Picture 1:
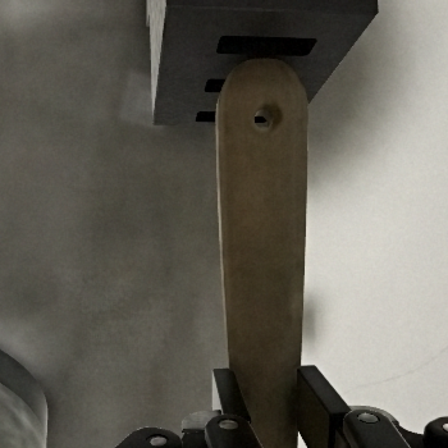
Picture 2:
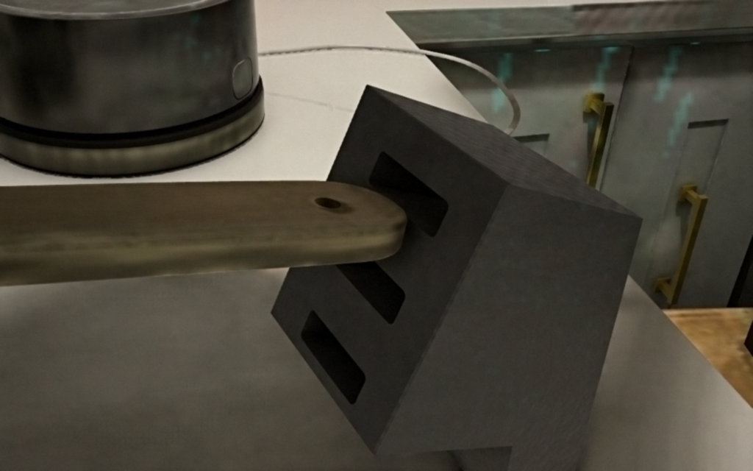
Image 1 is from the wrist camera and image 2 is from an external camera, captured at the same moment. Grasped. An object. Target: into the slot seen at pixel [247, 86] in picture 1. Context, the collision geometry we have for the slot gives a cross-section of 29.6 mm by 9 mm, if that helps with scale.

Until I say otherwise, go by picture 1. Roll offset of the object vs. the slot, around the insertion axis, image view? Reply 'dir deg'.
ccw 3.7

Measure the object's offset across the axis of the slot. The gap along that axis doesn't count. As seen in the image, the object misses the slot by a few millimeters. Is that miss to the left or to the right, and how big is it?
To the right, 4.8 mm

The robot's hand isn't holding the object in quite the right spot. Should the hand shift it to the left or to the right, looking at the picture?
It should shift it to the left.

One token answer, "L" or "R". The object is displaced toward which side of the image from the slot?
R

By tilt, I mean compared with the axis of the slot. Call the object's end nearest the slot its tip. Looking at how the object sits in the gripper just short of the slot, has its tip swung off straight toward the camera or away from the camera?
Its tip has swung 11.2° toward the camera.

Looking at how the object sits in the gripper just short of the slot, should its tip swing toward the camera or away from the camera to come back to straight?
Its tip should swing 11.2° away from the camera.

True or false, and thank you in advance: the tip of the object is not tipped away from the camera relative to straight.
True

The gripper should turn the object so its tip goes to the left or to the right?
So the tip goes to the left.

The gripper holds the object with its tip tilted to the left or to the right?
The tip is tilted to the right.

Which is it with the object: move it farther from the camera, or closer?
Move it farther from the camera, 16.0 mm.
